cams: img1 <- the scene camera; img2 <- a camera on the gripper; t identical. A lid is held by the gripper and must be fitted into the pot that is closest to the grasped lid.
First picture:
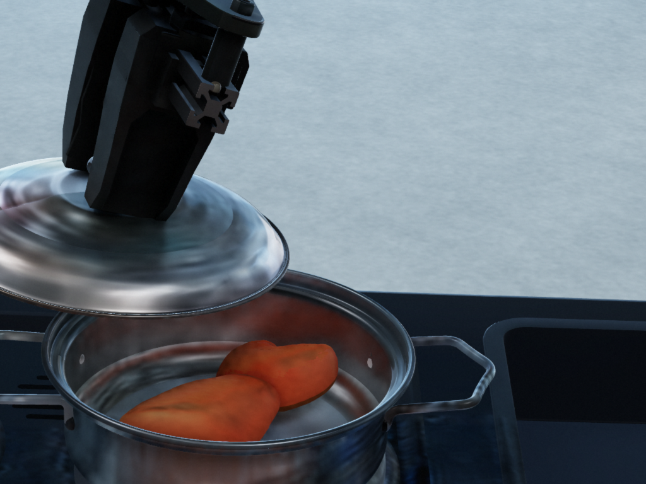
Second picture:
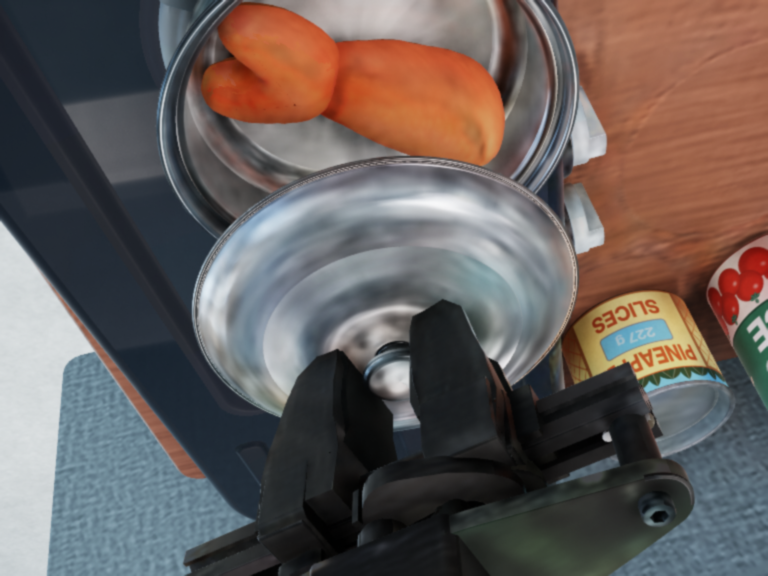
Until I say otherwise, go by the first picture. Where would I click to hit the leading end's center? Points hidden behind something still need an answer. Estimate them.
(113, 242)
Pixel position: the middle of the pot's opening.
(229, 346)
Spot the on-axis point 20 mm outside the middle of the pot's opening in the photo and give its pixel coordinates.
(231, 281)
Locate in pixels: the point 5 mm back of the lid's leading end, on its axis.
(114, 225)
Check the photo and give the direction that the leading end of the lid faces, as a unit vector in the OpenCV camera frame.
[-0.13, 0.91, 0.40]
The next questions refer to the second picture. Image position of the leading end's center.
(388, 308)
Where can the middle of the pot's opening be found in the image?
(373, 136)
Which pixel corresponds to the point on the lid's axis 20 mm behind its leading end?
(398, 370)
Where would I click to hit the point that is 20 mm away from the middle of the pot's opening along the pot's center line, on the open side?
(388, 193)
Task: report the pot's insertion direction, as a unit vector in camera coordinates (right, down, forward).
[-0.17, -0.75, 0.64]
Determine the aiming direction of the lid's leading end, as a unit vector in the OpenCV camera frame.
[-0.12, -0.70, 0.70]
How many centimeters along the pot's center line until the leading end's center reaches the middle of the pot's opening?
2.7 cm
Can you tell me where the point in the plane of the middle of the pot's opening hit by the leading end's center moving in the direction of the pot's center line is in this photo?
(370, 232)
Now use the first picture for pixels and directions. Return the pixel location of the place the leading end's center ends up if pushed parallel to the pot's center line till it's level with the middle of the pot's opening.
(114, 329)
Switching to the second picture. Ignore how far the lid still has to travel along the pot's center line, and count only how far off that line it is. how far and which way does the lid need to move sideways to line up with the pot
7 mm right
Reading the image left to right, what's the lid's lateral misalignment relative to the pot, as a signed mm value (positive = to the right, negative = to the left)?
-7 mm
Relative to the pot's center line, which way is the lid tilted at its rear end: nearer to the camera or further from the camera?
nearer
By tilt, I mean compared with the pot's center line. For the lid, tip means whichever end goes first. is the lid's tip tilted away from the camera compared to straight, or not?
yes
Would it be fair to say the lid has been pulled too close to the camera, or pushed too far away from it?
pushed
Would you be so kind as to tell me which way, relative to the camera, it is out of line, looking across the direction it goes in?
Away from the camera
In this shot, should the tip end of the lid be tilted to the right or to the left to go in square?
It should be tilted to the left.
